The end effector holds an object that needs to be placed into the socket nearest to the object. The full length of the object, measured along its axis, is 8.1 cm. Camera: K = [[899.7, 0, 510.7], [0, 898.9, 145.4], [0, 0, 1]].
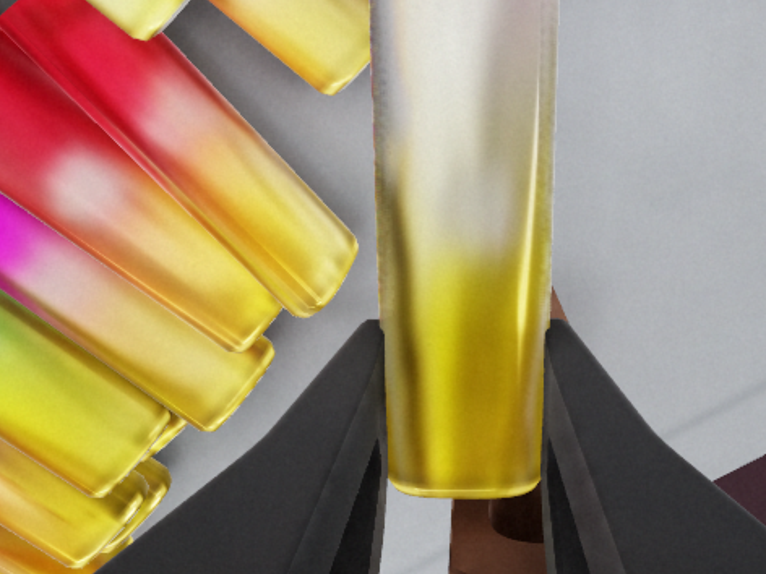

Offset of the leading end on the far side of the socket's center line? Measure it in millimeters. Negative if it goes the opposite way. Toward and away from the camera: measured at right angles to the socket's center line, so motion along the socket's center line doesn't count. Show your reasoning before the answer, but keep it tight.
Leading end at [465, 478], socket at [573, 508]
Gap along the axis ≈ 5.5 mm
Pushed straight in, it lands at [465, 510]
Its miss has a component of 3.8 px nearer to the camera
Scale that way ≈ 5.53 px/mm
Offset = 3.8 / 5.53 = 0.7 mm
Final answer: -0.7
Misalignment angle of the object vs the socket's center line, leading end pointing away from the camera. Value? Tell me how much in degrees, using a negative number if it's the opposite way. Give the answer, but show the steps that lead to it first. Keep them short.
Leading end at [465, 478]
50 mm back along its center line: [464, 113]
If it were straight, that would be at [460, 122]
The difference has a component of 10.8 px further from the camera
At about 3.05 px/mm, that's 10.8 / 3.05 = 3.5 mm
Its rear end leans asin(3.5 / 50) = 4° that way, so its leading end points nearer to the camera
Final answer: -4
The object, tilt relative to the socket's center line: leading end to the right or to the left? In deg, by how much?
0 degrees
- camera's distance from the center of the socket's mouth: 13.1 cm
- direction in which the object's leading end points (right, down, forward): [-0.01, 0.95, 0.30]
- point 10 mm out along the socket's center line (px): [576, 449]
